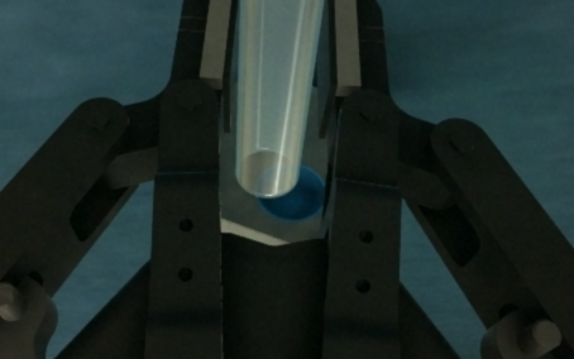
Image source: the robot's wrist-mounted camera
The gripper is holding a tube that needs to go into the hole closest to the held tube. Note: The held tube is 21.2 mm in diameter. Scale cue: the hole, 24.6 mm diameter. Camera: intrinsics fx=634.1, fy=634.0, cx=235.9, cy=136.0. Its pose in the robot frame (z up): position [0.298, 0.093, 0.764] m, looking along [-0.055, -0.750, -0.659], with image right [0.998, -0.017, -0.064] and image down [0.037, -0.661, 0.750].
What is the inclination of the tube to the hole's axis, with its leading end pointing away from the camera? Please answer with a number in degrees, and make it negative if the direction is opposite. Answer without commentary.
0
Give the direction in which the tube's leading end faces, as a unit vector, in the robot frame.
[-0.03, -1.00, 0.01]
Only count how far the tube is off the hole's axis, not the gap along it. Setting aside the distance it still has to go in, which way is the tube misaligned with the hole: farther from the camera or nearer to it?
Nearer
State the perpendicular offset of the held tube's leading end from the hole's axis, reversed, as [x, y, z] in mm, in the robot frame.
[9.6, -0.3, -8.6]
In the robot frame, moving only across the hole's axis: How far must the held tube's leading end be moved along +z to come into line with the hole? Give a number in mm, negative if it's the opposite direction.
-9
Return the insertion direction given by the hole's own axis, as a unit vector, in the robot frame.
[-0.03, -1.00, 0.00]
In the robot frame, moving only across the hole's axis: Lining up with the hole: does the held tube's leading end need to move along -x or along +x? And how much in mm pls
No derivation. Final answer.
10 mm +x
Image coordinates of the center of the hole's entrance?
[291, 191]
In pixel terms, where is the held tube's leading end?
[267, 173]
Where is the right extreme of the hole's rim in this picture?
[324, 195]
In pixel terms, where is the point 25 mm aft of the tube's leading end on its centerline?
[271, 122]
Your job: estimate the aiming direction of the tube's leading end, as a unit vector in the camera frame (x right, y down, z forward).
[-0.02, 0.66, 0.75]
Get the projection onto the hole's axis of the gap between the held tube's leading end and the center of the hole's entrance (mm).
21
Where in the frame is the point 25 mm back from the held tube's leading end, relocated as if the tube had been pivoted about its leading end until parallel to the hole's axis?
[271, 122]
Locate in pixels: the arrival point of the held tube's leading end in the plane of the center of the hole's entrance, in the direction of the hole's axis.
[263, 209]
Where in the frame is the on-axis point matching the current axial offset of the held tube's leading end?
[296, 154]
